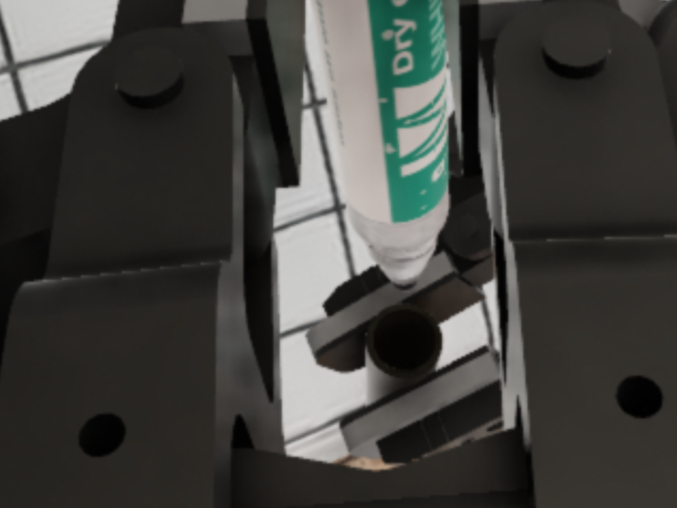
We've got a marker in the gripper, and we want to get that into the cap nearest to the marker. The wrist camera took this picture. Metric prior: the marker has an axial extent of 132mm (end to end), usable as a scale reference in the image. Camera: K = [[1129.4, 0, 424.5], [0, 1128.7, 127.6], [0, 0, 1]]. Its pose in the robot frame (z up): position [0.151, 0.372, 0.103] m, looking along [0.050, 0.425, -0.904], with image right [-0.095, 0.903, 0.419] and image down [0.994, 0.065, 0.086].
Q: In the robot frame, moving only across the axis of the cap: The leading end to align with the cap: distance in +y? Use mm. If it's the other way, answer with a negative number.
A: 2
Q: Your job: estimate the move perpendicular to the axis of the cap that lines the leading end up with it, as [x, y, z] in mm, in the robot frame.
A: [-3.9, 2.3, -1.8]
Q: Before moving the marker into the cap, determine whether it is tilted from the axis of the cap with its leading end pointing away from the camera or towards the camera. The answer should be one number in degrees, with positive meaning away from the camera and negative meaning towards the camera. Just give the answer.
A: -3
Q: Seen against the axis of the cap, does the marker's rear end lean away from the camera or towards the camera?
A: away
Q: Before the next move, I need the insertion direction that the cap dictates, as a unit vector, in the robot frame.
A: [0.56, 0.33, -0.76]
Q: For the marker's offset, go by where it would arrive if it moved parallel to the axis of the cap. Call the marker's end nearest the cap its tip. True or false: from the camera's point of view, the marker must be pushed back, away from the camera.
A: True
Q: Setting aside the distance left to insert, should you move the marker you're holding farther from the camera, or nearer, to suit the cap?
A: Farther
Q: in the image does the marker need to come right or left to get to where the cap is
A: right
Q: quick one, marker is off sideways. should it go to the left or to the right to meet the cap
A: to the right
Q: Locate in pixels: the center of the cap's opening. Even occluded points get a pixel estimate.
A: (404, 339)
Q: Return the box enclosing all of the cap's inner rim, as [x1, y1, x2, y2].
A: [373, 309, 435, 369]
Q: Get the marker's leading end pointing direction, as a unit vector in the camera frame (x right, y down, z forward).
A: [0.03, 0.56, 0.83]
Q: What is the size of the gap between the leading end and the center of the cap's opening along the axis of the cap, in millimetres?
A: 38 mm
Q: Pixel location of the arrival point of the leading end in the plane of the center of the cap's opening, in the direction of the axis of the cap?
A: (395, 360)
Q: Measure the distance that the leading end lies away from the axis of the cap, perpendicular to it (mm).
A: 5 mm
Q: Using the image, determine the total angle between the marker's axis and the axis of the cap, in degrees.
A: 7°
